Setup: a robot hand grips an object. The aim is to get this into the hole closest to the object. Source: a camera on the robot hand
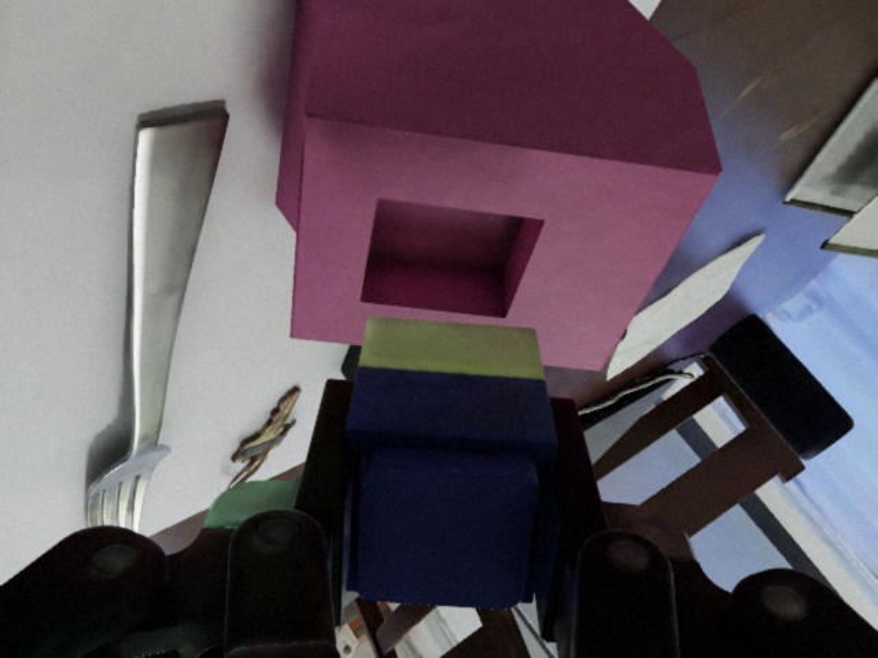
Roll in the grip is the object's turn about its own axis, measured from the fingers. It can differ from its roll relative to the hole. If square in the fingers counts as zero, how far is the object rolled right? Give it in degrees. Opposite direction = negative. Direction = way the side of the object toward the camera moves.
-1.1

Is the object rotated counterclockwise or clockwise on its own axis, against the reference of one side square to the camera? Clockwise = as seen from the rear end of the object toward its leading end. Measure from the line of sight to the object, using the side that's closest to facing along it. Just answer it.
Clockwise

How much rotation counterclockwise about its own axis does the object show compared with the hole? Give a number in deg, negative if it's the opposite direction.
6.2

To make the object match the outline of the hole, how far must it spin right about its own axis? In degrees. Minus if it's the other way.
6.2

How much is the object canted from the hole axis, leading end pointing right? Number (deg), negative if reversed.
0.2

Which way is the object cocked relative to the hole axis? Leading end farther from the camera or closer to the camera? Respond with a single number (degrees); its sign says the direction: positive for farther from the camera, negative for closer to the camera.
28.0

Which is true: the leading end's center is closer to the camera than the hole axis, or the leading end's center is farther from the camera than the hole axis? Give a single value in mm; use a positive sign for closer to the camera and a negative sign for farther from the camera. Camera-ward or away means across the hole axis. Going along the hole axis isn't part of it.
-8

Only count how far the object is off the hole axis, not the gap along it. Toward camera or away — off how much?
8 mm away from the camera.

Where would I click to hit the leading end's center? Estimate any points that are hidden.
[445, 393]

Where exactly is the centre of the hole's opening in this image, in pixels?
[447, 263]

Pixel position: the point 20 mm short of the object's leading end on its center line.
[444, 451]

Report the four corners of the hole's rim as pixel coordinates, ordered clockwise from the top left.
[377, 198], [545, 220], [505, 318], [359, 302]

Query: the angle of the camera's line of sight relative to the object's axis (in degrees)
30.7

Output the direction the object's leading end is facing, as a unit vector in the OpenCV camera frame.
[0.01, -0.44, 0.90]

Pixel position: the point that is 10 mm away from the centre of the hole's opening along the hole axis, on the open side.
[446, 301]

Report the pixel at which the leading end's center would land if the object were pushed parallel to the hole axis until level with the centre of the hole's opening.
[446, 288]

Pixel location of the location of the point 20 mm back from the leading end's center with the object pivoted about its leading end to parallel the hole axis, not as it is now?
[445, 487]

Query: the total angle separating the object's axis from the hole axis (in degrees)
28.0
